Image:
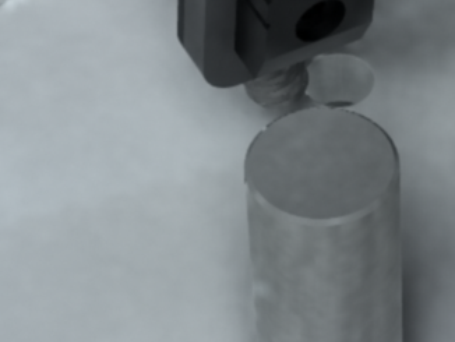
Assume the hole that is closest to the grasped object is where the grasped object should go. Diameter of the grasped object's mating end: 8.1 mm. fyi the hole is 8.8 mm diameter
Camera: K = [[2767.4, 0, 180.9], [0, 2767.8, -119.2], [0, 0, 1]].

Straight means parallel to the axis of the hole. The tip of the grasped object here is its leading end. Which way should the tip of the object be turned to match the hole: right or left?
Left
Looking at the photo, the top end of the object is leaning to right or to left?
left
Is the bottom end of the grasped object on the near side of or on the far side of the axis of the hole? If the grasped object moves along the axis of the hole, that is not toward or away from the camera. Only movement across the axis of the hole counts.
near side
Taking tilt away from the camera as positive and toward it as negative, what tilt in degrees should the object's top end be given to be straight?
+7°
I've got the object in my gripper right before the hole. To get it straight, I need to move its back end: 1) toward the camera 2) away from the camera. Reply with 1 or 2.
2
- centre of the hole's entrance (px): [338, 79]
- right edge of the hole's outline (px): [373, 78]
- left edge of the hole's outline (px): [302, 81]
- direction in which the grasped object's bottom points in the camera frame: [0.24, 0.62, 0.75]
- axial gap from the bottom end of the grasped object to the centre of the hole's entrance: 0.002 m
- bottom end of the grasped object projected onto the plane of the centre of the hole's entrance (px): [277, 94]
